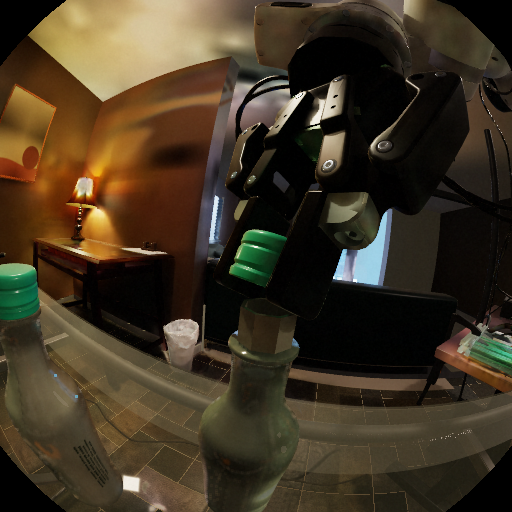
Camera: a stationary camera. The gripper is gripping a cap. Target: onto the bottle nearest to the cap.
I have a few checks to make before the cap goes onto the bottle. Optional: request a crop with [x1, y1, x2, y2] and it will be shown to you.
[160, 200, 310, 350]
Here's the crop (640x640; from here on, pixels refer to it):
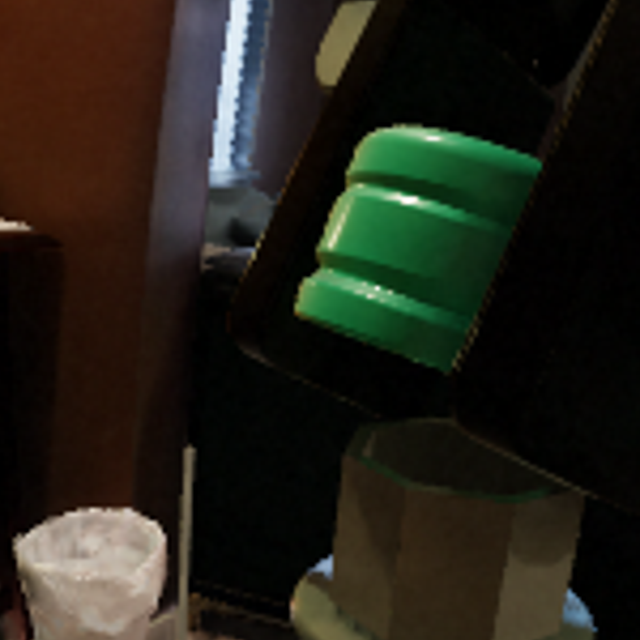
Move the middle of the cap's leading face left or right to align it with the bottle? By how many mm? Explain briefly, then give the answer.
Lower end at (438, 369), bottle at (468, 455)
Gap along the axis ≈ 6.5 mm
Pushed straight on, it lands at (428, 443)
Its miss has a component of 40.9 px left
Scale that way ≈ 12.0 px/mm
Offset = 40.9 / 12.0 = 3.4 mm
Answer: 3.4 mm right
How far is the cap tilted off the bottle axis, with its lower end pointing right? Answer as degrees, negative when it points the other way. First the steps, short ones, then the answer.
Lower end at (438, 369)
10 mm back along its center line: (479, 257)
If it were straight, that would be at (453, 250)
The difference has a component of 26.6 px right
At about 12.12 px/mm, that's 26.6 / 12.12 = 2.2 mm
Its top leans asin(2.2 / 10) = 13° that way, so its lower end points left
Answer: -13
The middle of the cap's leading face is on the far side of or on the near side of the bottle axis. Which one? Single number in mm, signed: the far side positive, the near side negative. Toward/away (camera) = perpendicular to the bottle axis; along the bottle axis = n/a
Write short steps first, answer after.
Lower end at (438, 369), bottle at (468, 455)
Gap along the axis ≈ 6.5 mm
Pushed straight on, it lands at (428, 443)
Its miss has a component of 6.3 px to the far side
Scale that way ≈ 3.71 px/mm
Offset = 6.3 / 3.71 = 1.7 mm
Answer: +1.7
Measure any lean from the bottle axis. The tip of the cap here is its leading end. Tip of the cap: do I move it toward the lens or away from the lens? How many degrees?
Away from the lens, 14°
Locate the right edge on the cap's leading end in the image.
(584, 422)
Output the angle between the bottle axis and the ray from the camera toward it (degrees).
72
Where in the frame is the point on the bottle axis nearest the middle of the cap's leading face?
(478, 380)
